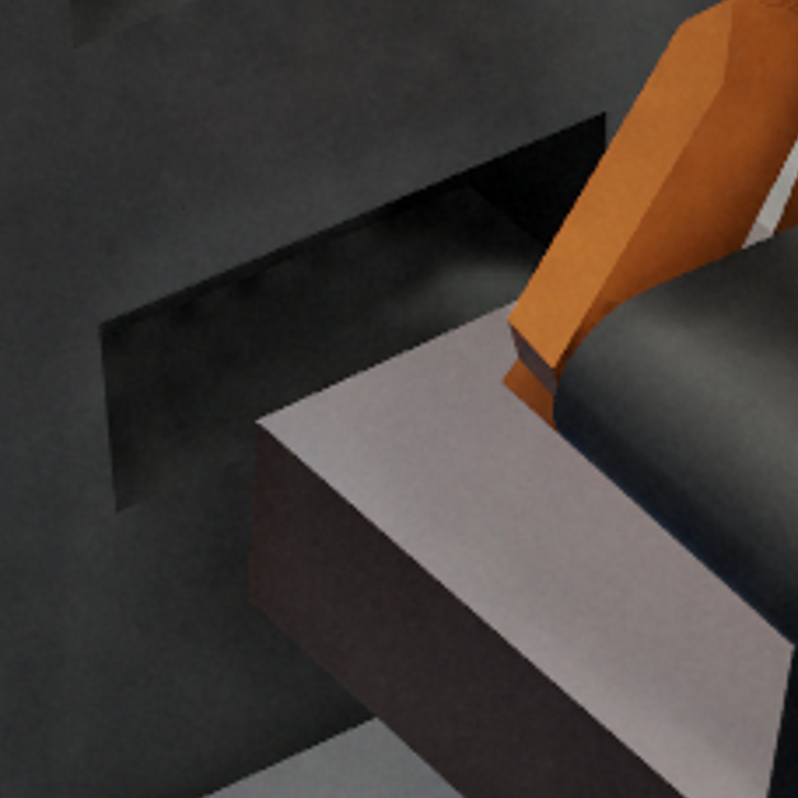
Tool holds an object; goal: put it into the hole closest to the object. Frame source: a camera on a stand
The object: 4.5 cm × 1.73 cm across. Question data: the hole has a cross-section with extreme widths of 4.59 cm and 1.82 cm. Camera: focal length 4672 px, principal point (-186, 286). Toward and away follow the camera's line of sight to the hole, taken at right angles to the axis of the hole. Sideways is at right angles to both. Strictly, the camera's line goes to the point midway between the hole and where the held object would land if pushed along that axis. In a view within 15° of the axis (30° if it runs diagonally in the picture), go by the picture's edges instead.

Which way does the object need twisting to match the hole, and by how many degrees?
Counterclockwise, 3°

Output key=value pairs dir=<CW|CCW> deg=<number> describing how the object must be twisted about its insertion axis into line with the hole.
dir=CCW deg=3

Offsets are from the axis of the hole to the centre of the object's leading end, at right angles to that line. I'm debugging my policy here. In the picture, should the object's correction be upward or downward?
Downward

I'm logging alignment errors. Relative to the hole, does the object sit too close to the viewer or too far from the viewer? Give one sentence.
It sits too far from the viewer.

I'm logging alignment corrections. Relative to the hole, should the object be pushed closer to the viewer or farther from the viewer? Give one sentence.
It should be pushed closer to the viewer.

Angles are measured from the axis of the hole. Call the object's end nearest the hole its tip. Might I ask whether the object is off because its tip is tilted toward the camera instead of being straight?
Yes

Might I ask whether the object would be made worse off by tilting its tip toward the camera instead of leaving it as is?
Yes

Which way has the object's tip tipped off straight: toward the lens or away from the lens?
Toward the lens, by 6°.
